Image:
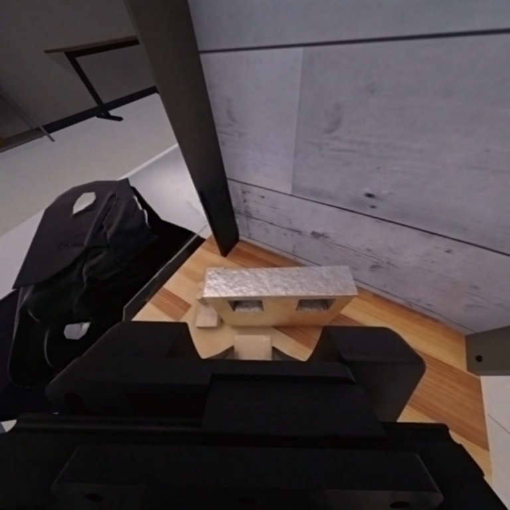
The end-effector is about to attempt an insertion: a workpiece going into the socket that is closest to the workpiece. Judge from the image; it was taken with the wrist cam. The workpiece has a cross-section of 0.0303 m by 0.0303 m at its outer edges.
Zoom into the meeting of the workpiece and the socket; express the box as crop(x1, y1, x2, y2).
crop(210, 270, 310, 370)
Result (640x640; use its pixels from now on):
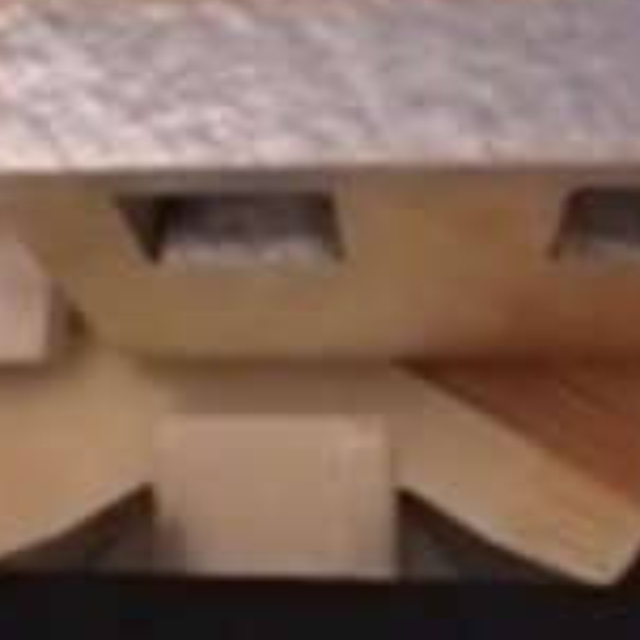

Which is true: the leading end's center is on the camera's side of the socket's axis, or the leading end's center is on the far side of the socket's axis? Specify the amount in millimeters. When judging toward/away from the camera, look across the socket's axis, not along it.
0 mm

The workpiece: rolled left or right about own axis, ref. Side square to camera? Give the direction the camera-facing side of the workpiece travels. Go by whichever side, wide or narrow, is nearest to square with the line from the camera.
Left

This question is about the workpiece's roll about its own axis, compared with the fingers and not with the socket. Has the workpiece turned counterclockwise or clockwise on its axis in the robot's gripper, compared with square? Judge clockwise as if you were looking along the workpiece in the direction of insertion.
Counterclockwise

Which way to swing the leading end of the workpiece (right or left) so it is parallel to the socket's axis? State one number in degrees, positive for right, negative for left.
-0.3

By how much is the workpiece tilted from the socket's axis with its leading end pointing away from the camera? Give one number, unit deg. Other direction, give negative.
0.7
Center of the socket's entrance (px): [234, 231]
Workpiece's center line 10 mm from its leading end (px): [282, 518]
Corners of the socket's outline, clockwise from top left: [108, 194], [333, 191], [344, 262], [151, 264]
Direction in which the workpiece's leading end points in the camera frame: [0.02, -0.81, 0.59]
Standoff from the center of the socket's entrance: 28 mm
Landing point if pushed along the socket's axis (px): [287, 231]
